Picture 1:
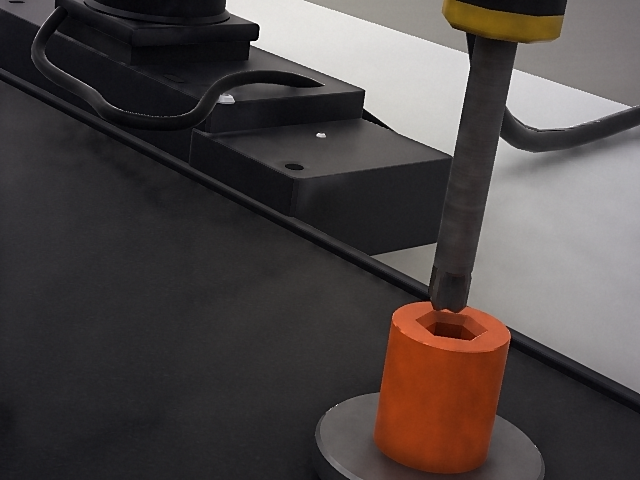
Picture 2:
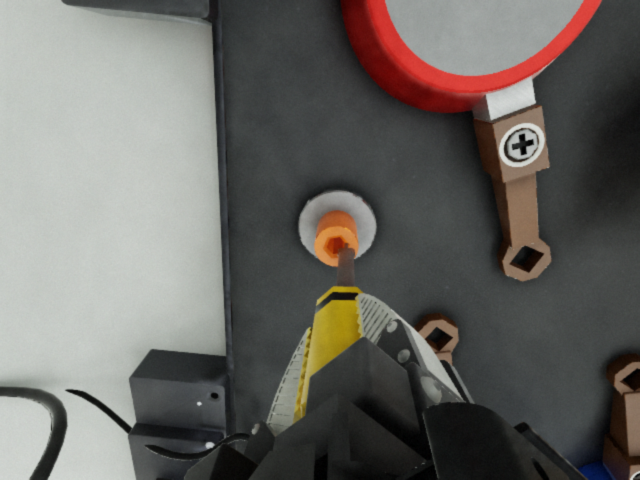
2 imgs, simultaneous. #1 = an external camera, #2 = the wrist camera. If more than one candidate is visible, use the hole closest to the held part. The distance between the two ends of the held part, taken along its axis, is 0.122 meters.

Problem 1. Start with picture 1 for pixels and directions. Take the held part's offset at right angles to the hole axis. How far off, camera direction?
6.0 mm too close to the camera.
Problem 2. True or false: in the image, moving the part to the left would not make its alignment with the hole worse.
False
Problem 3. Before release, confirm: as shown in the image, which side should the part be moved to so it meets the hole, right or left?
Right
